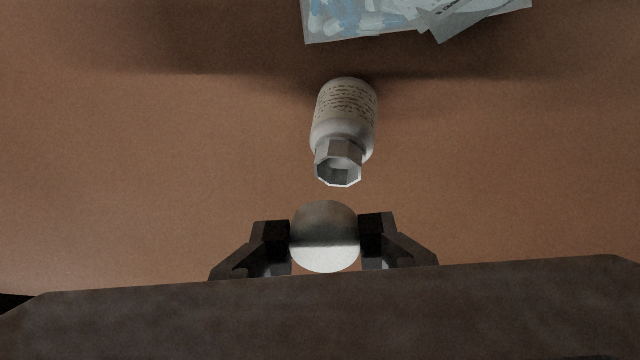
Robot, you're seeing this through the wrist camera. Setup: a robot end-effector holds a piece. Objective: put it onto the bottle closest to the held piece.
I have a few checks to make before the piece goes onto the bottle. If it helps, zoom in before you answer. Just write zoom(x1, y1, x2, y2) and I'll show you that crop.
zoom(280, 100, 470, 290)
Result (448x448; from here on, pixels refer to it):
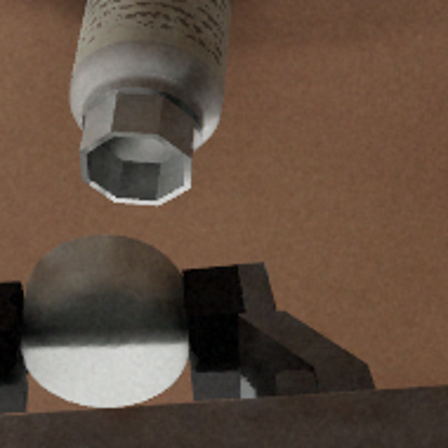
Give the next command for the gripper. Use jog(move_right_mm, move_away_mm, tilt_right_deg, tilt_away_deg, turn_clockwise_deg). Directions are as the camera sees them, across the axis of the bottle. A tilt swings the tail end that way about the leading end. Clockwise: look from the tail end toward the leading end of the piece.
jog(2.0, 2.8, -5, 16, 0)
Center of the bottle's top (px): (135, 169)
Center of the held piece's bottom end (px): (106, 296)
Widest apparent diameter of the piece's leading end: 161 px
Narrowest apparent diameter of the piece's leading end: 121 px
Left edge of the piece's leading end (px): (25, 288)
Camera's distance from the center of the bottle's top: 22.0 cm
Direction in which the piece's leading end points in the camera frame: [0.03, -0.59, 0.81]
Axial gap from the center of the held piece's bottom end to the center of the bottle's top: 33.1 mm
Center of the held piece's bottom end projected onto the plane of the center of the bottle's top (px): (127, 159)
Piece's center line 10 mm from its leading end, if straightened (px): (99, 343)
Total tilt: 17°
